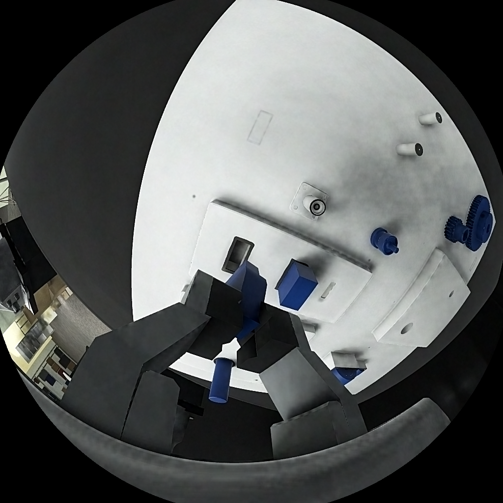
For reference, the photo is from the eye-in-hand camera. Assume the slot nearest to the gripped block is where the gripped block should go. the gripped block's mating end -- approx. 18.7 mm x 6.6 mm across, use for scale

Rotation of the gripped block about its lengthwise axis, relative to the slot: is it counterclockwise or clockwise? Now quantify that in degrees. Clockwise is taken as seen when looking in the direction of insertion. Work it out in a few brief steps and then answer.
Across its leading end, its midline runs from (232, 275) to (244, 283)
Matched to the slot, that would run from (231, 276) to (245, 281)
So it's rolled about 17° clockwise
Answer: Clockwise, 17°
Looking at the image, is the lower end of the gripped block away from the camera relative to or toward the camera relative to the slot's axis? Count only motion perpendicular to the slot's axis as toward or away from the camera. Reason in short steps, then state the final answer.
Leading end at (238, 279), slot at (237, 257)
Gap along the axis ≈ 28.9 mm
Pushed straight in, it lands at (243, 250)
Its miss has a component of 7.9 px toward the camera
Scale that way ≈ 1.56 px/mm
Offset = 7.9 / 1.56 = 5.1 mm
Answer: Toward
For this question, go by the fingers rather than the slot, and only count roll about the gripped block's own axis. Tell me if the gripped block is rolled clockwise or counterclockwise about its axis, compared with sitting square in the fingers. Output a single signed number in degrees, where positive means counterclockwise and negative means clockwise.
-7
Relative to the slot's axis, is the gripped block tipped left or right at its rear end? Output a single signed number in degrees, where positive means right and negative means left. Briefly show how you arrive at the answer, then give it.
Leading end at (238, 279)
10 mm back along its center line: (238, 293)
If it were straight, that would be at (235, 293)
The difference has a component of 2.6 px right
At about 2.64 px/mm, that's 2.6 / 2.64 = 1.0 mm
Its rear end leans asin(1.0 / 10) = 6° that way, so its leading end points left
Answer: +6
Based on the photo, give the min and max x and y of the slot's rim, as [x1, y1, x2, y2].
[225, 239, 251, 273]
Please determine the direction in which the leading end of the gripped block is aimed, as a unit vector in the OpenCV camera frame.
[-0.06, -0.41, 0.91]
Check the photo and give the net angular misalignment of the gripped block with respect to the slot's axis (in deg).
6°
